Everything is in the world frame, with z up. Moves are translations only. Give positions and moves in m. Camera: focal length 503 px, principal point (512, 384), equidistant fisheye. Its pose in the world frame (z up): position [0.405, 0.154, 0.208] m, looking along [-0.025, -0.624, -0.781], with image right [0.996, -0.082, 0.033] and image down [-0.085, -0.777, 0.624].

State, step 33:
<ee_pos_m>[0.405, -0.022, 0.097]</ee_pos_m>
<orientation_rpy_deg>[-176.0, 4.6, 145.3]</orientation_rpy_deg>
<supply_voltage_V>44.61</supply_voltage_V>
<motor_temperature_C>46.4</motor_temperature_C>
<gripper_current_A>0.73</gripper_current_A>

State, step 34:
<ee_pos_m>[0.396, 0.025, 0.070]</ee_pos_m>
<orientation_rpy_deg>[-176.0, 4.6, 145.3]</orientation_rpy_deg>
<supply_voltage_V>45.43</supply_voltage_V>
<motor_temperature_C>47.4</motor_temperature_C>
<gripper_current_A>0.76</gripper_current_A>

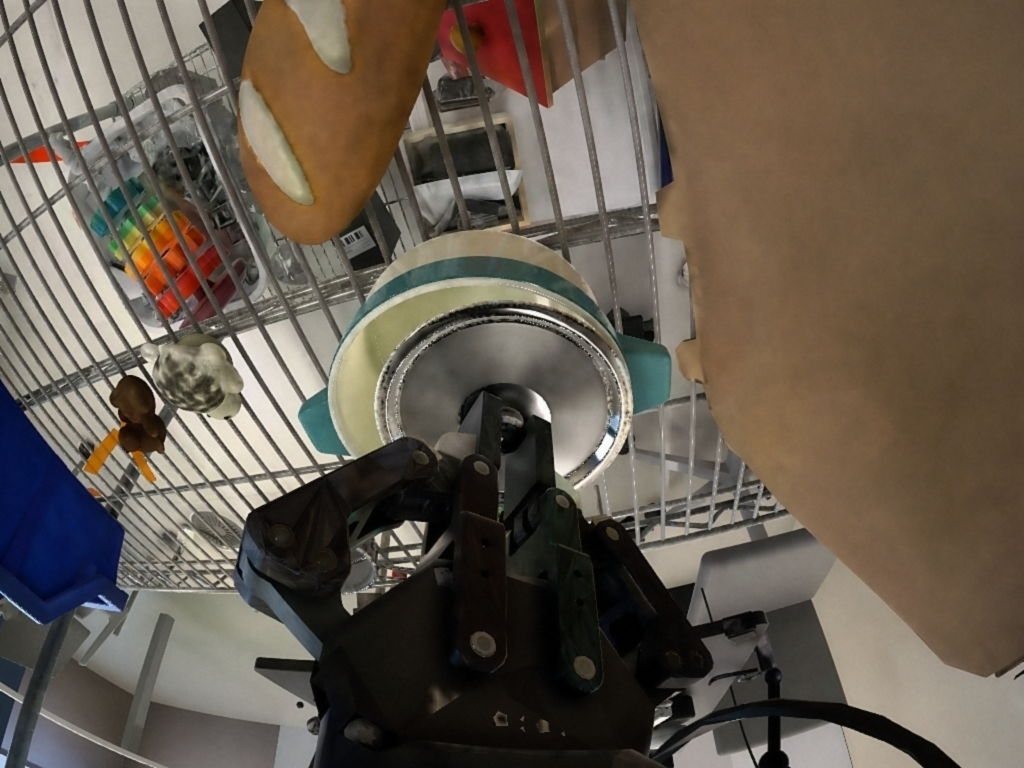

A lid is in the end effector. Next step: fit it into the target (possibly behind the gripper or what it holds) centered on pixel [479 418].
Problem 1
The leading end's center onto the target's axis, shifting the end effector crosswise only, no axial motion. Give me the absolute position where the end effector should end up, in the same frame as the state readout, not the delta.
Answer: [0.386, 0.018, 0.070]

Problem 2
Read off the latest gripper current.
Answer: 0.76 A

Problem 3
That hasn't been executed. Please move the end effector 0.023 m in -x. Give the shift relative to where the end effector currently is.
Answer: [-0.023, 0.000, 0.000]
